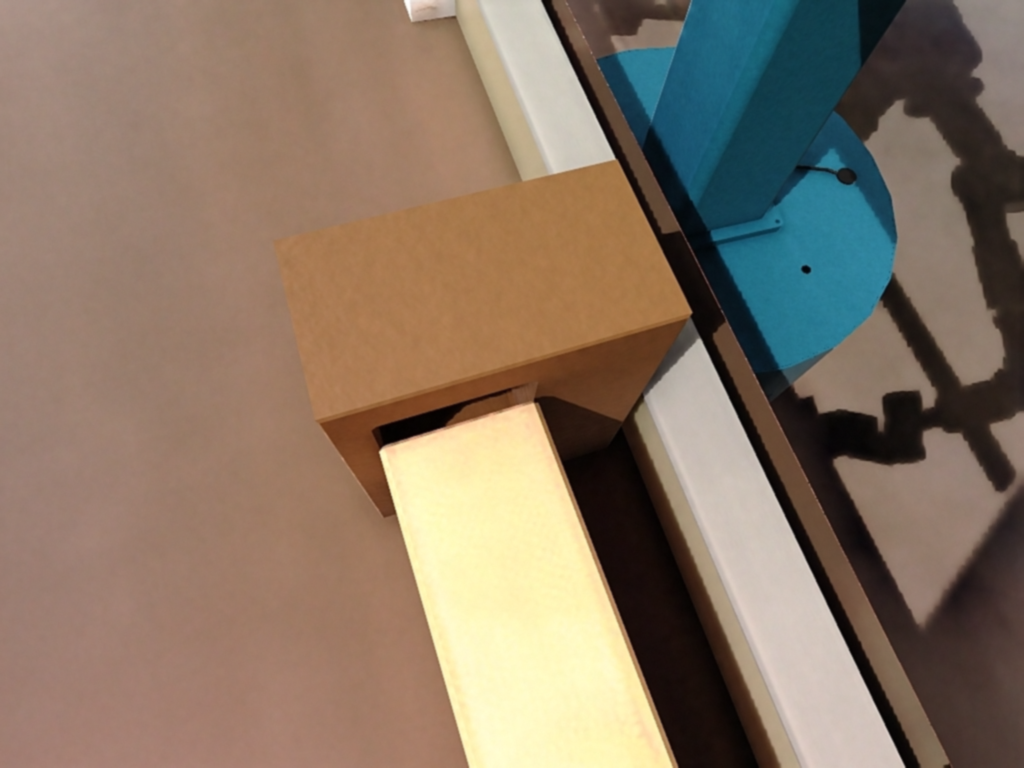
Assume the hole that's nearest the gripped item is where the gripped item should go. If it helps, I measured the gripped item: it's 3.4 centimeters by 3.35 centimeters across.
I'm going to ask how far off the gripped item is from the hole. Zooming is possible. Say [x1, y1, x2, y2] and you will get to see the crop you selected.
[180, 208, 740, 768]
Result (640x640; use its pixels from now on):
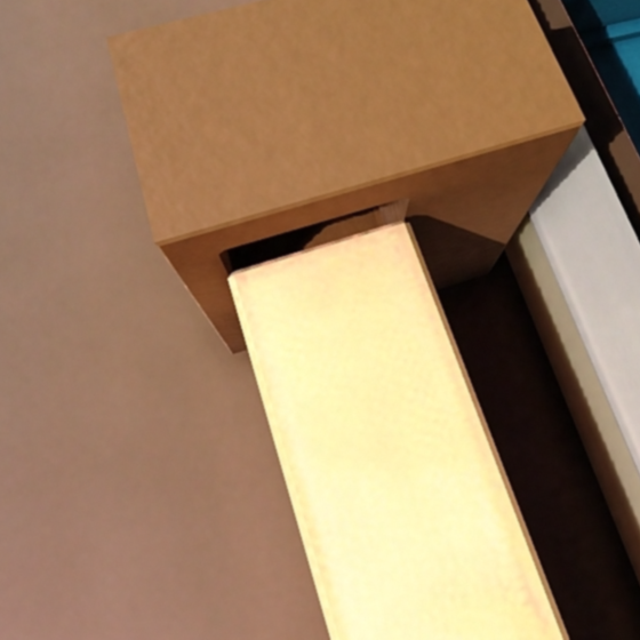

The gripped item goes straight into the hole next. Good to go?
No. Shift the gripped item 0.8 mm right and 2.0 mm to the near side. Then guide it straight in.

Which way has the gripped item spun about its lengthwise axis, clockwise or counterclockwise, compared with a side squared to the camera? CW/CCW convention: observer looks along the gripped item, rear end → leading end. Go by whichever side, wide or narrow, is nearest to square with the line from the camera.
Clockwise
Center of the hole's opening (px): (318, 255)
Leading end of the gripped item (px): (319, 271)
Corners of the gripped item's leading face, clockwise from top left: (225, 272), (409, 216), (391, 271), (243, 317)
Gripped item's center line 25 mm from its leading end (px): (360, 395)
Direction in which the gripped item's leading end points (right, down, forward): [-0.33, -0.88, 0.33]
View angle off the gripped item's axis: 74°
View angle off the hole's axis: 72°
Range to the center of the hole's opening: 14.5 cm
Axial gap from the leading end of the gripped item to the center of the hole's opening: 2.6 mm
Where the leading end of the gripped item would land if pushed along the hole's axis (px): (315, 259)
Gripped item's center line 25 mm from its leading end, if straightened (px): (358, 395)
